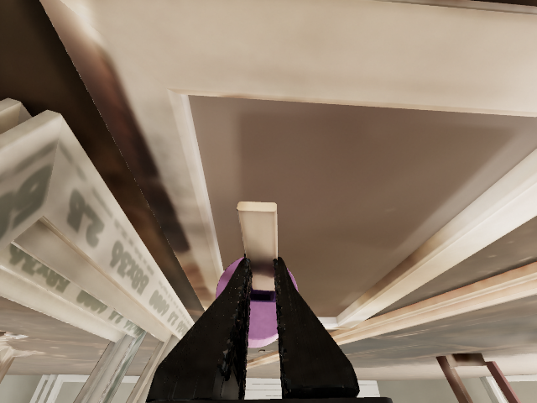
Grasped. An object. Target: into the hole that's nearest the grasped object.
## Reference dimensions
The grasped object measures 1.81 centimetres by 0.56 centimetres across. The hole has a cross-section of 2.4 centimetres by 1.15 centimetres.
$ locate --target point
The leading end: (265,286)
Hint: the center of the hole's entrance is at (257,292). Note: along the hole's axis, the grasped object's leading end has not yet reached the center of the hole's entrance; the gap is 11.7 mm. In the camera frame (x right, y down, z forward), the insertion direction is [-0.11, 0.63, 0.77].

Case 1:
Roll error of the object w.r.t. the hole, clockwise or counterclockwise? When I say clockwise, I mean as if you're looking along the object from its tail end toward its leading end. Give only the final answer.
Clockwise

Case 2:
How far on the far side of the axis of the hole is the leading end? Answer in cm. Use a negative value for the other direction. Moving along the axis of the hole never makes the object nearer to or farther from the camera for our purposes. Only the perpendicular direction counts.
0.15

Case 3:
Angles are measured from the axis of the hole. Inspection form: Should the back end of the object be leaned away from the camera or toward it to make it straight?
The back end should be leaned 4° toward the camera.

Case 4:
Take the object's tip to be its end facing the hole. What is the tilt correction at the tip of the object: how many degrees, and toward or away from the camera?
4° away from the camera

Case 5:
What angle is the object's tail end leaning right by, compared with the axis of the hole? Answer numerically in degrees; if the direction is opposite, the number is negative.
-10

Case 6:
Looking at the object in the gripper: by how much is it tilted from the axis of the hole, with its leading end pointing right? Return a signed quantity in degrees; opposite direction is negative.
10

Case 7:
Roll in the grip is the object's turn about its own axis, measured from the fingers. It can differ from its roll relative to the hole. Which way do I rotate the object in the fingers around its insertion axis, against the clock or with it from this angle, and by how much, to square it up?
Against the clock, 6°

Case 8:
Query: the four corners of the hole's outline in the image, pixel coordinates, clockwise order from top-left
(242,283), (273,285), (274,301), (241,299)

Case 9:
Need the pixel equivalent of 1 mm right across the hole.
1.4

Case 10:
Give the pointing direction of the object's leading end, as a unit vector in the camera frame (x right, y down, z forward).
[0.04, 0.71, 0.70]

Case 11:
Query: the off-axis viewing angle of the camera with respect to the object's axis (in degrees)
25°

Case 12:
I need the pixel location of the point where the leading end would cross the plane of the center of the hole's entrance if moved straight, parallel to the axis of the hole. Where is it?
(263,291)

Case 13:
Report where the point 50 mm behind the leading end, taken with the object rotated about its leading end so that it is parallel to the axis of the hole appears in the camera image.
(274,254)
